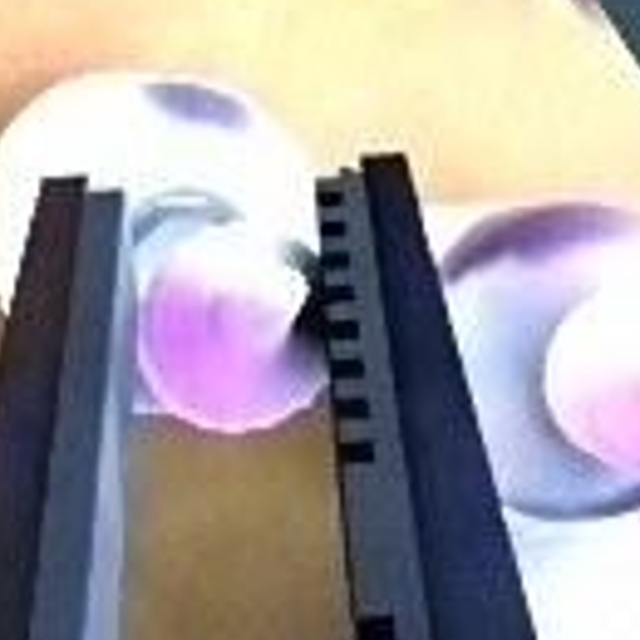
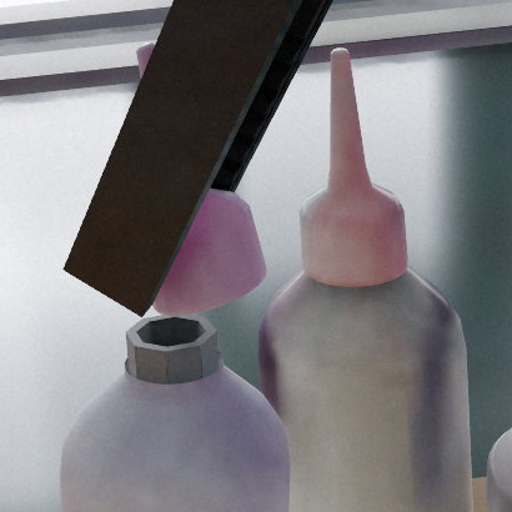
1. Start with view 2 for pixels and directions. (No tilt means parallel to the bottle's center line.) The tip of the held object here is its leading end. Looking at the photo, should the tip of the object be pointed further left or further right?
It should be pointed further left.
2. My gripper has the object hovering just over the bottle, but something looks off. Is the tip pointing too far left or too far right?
Too far right.
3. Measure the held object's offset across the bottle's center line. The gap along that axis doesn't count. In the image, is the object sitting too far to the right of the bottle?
Yes
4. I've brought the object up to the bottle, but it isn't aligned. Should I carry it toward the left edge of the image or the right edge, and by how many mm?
The left edge, 6 mm
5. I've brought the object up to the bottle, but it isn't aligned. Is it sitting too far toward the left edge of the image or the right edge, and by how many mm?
The right edge, 6 mm
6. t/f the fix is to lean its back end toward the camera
true
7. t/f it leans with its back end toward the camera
false
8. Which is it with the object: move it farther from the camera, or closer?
Move it closer to the camera, 1 mm.
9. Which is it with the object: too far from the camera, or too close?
Too far from the camera, 1 mm.
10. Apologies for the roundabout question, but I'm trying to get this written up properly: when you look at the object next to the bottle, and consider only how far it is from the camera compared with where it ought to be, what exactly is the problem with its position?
It's too far from the camera
